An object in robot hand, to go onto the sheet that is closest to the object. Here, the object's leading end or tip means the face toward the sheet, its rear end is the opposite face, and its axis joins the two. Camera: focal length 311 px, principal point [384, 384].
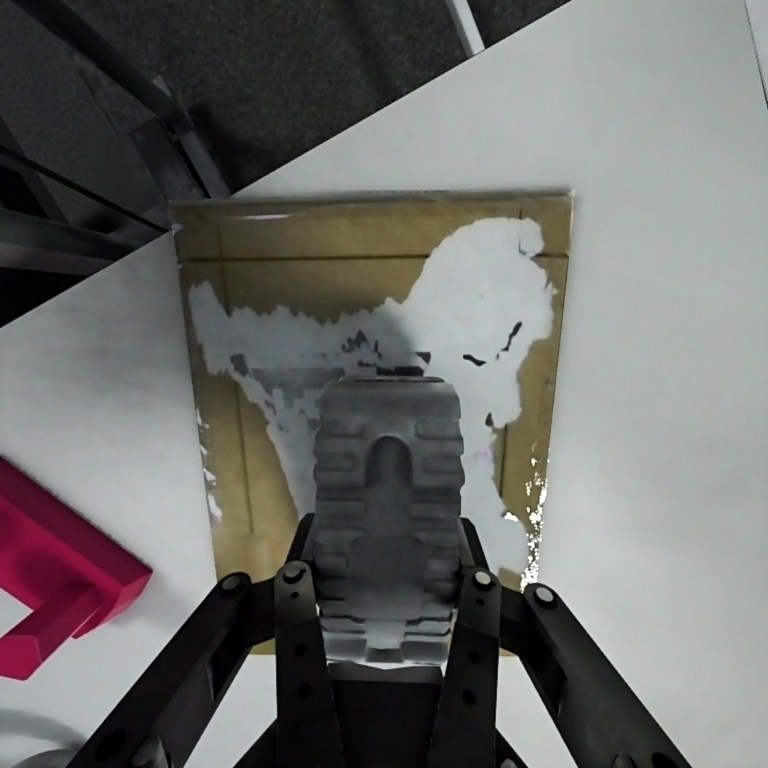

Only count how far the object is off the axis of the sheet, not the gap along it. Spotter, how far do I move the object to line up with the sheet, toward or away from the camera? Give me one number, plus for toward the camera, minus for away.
+11.7 mm
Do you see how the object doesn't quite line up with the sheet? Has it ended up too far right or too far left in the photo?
It's ended up too far right.
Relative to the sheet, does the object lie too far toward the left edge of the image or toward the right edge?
It lies too far toward the right edge.
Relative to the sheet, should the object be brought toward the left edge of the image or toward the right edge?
It should be brought toward the left edge.
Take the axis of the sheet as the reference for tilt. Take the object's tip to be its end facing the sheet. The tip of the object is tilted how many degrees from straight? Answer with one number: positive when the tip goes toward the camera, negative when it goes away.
+4°
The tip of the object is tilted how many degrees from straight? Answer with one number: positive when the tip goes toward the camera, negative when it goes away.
+4°
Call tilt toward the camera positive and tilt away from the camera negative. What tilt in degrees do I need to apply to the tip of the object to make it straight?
-4°
